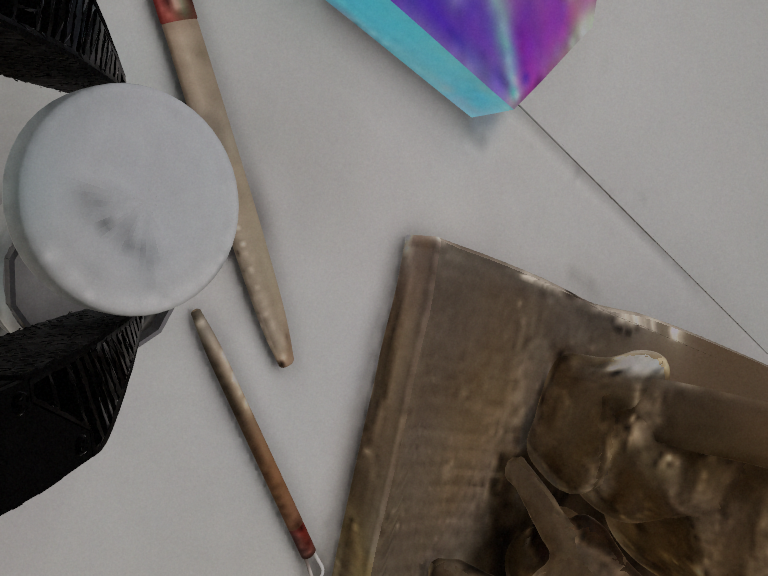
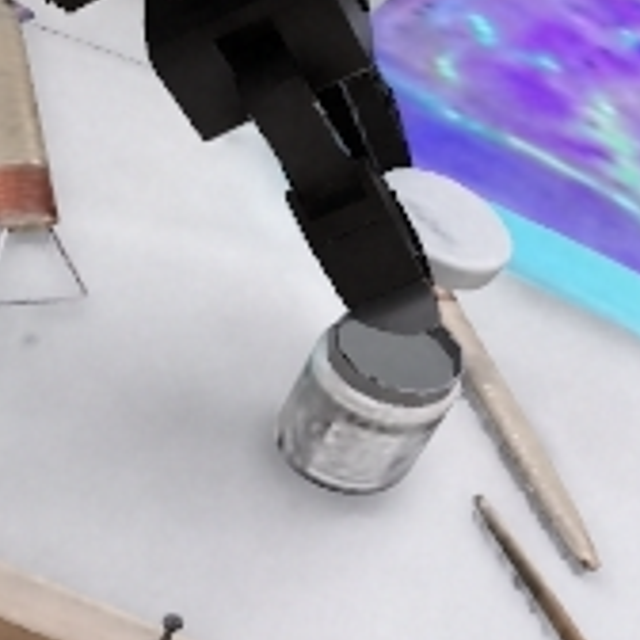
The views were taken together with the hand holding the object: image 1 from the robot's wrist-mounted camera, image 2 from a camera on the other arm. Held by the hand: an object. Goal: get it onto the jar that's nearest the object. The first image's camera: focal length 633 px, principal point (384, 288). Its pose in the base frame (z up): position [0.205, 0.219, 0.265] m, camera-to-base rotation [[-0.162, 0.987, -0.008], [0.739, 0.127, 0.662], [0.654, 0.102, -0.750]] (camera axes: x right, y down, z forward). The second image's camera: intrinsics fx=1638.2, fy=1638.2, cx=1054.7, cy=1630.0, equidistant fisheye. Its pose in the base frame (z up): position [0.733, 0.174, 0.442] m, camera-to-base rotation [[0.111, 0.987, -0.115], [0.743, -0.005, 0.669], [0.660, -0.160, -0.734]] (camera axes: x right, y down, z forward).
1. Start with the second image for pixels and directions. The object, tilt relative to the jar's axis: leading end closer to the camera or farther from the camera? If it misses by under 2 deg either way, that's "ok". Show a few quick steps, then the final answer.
If it were straight, the object would be seen about 57° from end-on
It's seen about 61° from end-on
Its tail end leans 61 - 57 = 4° farther from the camera, so its leading end points closer to the camera
Answer: closer
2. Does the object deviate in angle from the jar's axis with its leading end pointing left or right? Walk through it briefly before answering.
Leading end at (427, 238)
10 mm back along its center line: (443, 219)
If it were straight, that would be at (440, 218)
The difference has a component of 3.3 px right
At about 2.69 px/mm, that's 3.3 / 2.69 = 1.2 mm
Its tail end leans asin(1.2 / 10) = 7° that way, so its leading end points left
Answer: left
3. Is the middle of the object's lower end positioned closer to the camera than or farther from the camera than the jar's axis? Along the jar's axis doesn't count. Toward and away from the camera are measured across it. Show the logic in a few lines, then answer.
The second image: leading end at (427, 238), jar at (400, 346)
The first image: leading end at (125, 202), jar at (102, 279)
Let g be the gap along the axis, d the offset away from the second image's camera, and s the offset to the right in the second image
s ≈ -12.9 mm
In the second image it looks 40.1 mm out along the axis: 0.81 g + 0.59 d + 0.01 s = 40.1
In the first image it looks -21.3 mm across the axis (down is positive): -1.0 d + 0.05 s = -21.3
Solving: g = 34.6 mm, d = 20.7 mm
Answer: farther
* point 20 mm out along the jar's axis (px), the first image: (124, 285)
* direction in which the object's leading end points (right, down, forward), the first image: [-0.75, -0.08, 0.65]
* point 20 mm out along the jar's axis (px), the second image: (424, 308)
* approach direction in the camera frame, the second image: [-0.66, 0.16, 0.73]
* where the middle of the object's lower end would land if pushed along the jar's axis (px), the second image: (386, 305)
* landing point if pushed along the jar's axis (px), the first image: (86, 202)
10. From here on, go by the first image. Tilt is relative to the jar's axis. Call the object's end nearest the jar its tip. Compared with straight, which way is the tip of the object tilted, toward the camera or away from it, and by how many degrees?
Toward the camera, 8°
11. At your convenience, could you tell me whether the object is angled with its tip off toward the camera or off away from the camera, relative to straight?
Toward
